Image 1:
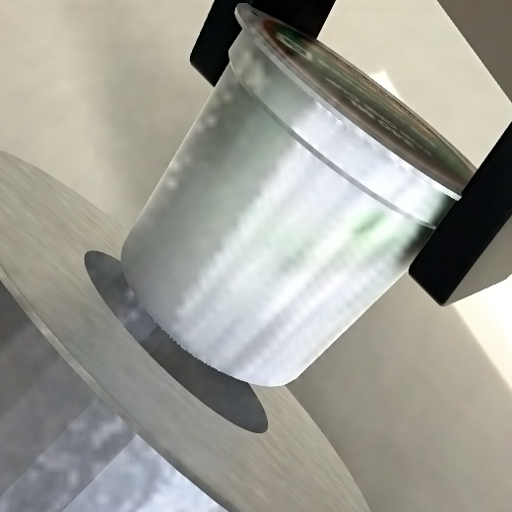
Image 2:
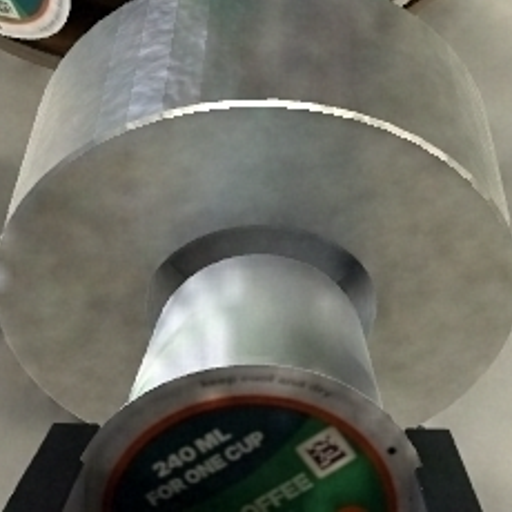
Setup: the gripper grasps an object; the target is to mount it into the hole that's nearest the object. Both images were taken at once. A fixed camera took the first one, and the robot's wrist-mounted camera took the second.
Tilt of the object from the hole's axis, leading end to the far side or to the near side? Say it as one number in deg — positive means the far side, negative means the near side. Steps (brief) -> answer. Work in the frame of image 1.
If it were straight, the object would be seen about 80° from end-on
It's seen about 65° from end-on
Its back end leans 80 - 65 = 15° to the near side, so its leading end points to the far side
Answer: +15
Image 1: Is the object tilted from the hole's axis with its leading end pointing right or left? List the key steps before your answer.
Leading end at (207, 312)
30 mm back along its center line: (315, 174)
If it were straight, that would be at (332, 183)
The difference has a component of 18.0 px left
At about 6.21 px/mm, that's 18.0 / 6.21 = 2.9 mm
Its back end leans asin(2.9 / 30) = 6° that way, so its leading end points right
Answer: Right
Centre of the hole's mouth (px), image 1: (178, 338)
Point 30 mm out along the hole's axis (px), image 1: (304, 208)
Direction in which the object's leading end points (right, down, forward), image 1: [-0.58, 0.76, 0.28]
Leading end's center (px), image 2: (259, 339)
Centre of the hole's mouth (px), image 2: (262, 309)
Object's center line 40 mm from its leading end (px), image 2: (251, 497)
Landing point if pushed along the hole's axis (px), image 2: (260, 312)
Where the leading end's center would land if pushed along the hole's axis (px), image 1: (180, 339)
